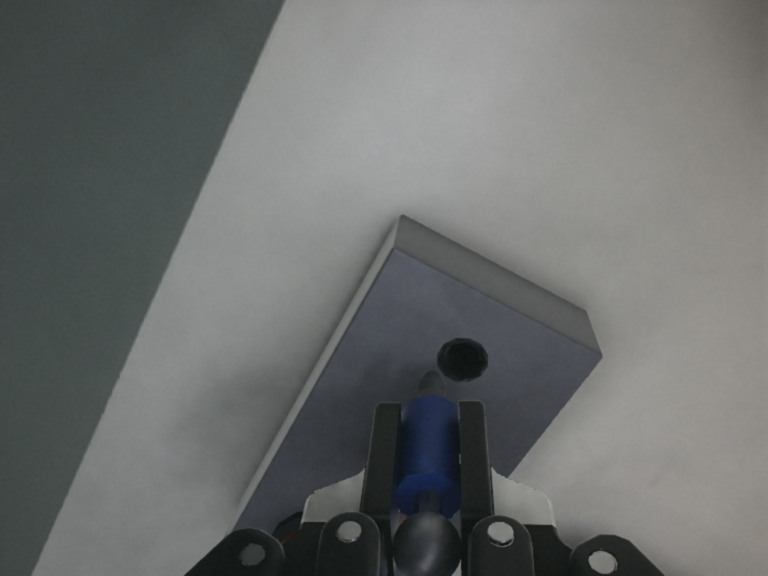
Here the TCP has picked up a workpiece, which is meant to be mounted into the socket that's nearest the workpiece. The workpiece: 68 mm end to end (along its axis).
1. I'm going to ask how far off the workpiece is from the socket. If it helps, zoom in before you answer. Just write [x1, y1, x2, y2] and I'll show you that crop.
[360, 330, 550, 520]
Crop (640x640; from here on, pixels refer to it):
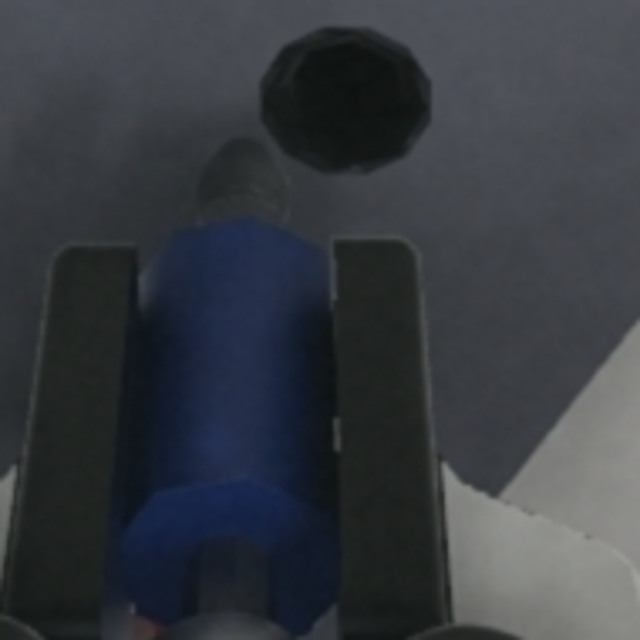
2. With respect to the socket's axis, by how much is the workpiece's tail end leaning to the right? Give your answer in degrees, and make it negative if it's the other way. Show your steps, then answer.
Leading end at [244, 158]
50 mm back along its center line: [229, 612]
If it were straight, that would be at [216, 559]
The difference has a component of 13.8 px to the right
At about 14.89 px/mm, that's 13.8 / 14.89 = 0.9 mm
Its tail end leans asin(0.9 / 50) = 1° that way, so its leading end points to the left
Answer: +1
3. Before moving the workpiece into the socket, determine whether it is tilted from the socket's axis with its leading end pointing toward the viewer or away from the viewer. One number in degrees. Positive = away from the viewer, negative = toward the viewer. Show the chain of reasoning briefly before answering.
Leading end at [244, 158]
50 mm back along its center line: [229, 612]
If it were straight, that would be at [216, 559]
The difference has a component of 54.7 px away from the viewer
At about 11.52 px/mm, that's 54.7 / 11.52 = 4.7 mm
Its tail end leans asin(4.7 / 50) = 5° that way, so its leading end points toward the viewer
Answer: -5
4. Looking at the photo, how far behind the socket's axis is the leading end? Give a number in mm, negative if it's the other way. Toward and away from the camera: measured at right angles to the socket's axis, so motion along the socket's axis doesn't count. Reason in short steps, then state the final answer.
Leading end at [244, 158], socket at [345, 101]
Gap along the axis ≈ 7.6 mm
Pushed straight in, it lands at [247, 113]
Its miss has a component of 15.6 px away from the viewer
Scale that way ≈ 9.7 px/mm
Offset = 15.6 / 9.7 = 1.6 mm
Answer: +1.6
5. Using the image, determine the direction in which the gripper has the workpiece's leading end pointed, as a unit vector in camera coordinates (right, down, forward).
[0.08, -0.50, 0.86]
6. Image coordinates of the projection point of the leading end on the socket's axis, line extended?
[345, 147]
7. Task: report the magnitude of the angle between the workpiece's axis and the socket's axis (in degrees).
6 deg
